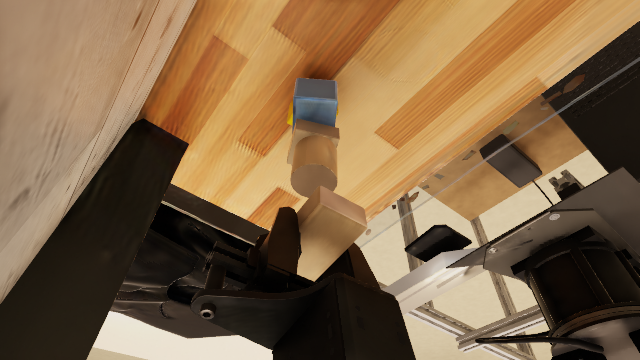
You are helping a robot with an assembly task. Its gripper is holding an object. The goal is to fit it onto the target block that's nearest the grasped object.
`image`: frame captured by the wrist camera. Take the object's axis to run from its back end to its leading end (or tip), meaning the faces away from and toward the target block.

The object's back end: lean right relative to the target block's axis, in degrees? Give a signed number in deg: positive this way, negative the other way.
0.8
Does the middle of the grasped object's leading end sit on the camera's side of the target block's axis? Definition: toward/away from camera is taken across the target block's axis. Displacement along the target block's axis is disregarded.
no
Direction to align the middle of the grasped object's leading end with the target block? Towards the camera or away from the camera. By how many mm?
towards, 4 mm
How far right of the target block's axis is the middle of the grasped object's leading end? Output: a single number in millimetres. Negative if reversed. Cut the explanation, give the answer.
0
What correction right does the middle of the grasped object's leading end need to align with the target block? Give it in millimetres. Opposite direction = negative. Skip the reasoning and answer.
0
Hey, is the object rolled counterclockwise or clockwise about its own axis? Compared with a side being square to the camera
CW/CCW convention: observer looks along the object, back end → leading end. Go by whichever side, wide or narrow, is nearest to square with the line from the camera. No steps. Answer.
clockwise
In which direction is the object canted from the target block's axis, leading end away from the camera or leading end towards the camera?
away
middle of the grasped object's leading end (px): (310, 232)
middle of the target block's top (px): (313, 182)
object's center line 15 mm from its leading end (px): (310, 253)
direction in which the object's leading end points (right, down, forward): [0.00, -0.58, 0.81]
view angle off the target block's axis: 42.9°
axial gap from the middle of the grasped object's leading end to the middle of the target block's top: 36 mm
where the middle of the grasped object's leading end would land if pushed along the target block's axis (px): (313, 186)
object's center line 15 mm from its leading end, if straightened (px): (309, 255)
